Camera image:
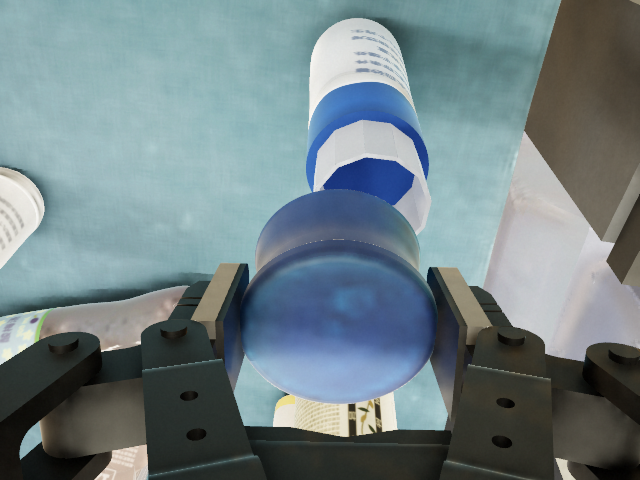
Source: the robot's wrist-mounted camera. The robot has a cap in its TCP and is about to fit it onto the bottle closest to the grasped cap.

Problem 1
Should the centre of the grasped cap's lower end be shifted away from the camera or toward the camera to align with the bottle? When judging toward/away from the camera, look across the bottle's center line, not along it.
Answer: Away

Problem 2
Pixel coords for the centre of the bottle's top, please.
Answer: (371, 207)

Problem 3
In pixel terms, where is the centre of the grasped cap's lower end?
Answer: (337, 261)

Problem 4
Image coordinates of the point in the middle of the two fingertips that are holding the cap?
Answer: (337, 306)

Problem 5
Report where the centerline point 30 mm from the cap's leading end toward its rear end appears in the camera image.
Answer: (337, 331)

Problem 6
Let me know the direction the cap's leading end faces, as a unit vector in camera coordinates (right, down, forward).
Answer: [0.02, -0.53, 0.85]

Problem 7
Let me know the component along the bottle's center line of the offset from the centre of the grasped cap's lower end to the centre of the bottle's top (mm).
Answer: 34 mm

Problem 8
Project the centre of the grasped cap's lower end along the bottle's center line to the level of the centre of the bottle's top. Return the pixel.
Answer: (337, 203)
